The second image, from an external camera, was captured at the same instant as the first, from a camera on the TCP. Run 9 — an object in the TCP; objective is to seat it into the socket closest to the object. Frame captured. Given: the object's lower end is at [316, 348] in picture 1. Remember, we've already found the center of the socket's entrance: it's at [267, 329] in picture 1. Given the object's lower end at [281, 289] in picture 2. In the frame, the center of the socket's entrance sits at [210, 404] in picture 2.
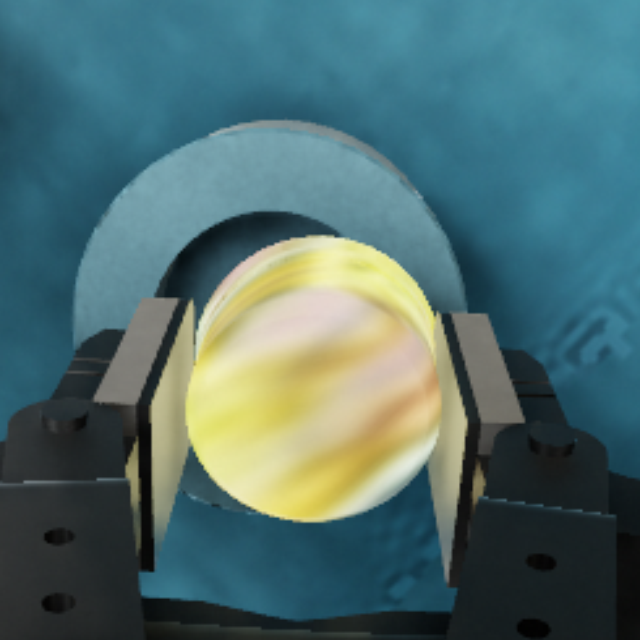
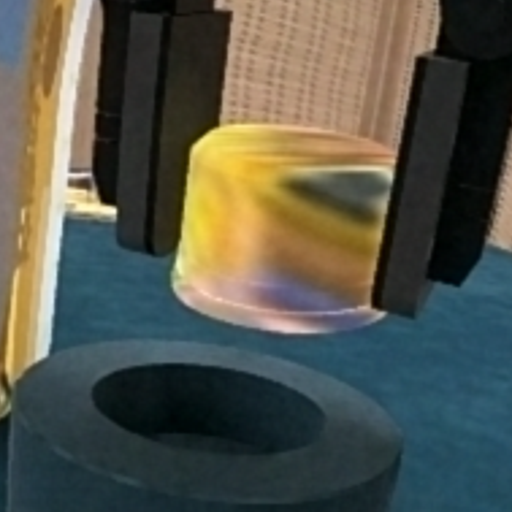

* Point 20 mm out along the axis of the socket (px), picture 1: [259, 359]
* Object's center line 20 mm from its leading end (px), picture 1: [311, 408]
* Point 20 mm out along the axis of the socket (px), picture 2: [227, 288]
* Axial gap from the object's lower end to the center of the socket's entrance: 21.4 mm
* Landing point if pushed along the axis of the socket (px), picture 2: [261, 412]
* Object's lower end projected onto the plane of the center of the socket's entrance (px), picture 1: [318, 317]

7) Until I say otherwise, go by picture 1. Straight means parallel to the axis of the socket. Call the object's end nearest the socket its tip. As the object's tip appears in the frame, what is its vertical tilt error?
Tip tilted up

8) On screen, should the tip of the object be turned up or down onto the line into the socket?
down

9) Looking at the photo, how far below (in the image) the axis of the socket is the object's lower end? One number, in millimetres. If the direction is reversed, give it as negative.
-2.0

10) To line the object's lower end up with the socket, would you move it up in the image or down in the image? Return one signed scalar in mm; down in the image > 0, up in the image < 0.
2.0

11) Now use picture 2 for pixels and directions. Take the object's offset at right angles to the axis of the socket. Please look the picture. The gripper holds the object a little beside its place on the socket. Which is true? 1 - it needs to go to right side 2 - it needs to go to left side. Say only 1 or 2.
2

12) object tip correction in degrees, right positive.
-3

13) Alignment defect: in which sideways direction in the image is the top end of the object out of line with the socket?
Left
